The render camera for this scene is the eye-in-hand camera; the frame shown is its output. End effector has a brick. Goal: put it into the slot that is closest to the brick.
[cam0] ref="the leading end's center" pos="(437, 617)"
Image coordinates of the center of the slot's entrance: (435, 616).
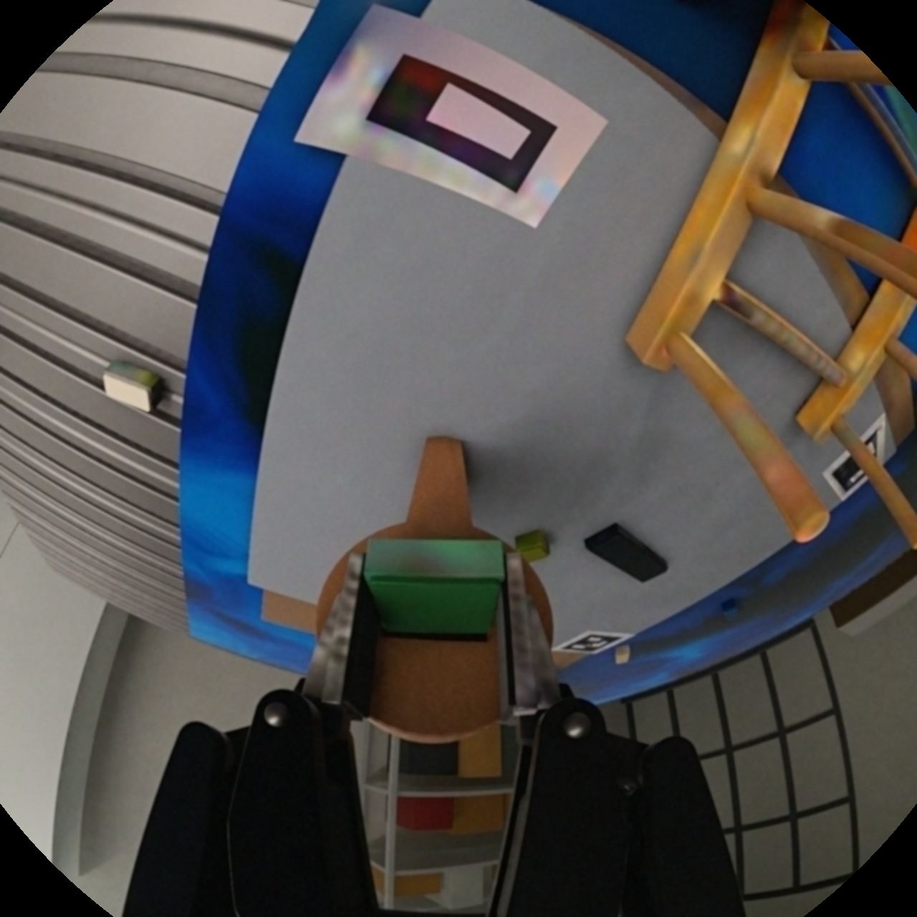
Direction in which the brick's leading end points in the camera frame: [-0.02, 0.73, 0.68]
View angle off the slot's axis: 22°
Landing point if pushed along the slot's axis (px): (437, 622)
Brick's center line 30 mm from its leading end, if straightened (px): (442, 569)
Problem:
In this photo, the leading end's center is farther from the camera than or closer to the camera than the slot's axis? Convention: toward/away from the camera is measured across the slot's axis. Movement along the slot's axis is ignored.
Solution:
Closer
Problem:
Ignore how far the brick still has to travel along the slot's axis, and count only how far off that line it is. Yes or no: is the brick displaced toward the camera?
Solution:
Yes
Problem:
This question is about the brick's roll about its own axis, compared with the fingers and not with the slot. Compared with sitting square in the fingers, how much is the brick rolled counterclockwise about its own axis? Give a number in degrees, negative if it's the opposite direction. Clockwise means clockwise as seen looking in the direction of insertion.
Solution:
1
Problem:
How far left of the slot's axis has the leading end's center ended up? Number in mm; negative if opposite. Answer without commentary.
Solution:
-0.7
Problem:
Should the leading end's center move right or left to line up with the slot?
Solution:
Left
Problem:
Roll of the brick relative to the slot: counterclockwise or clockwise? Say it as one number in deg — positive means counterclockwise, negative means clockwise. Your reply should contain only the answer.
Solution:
1
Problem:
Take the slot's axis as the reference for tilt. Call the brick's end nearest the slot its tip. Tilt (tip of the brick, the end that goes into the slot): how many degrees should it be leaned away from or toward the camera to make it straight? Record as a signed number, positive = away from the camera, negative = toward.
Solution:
2°
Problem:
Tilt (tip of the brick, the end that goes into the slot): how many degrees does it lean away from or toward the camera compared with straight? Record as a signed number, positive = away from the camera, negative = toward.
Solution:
-2°
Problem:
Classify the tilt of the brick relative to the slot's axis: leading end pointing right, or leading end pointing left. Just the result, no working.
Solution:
Right
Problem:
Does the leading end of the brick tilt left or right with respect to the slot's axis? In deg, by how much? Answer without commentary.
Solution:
Right, 4°
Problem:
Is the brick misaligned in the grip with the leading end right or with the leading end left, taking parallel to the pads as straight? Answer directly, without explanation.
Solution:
Left
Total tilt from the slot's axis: 4°
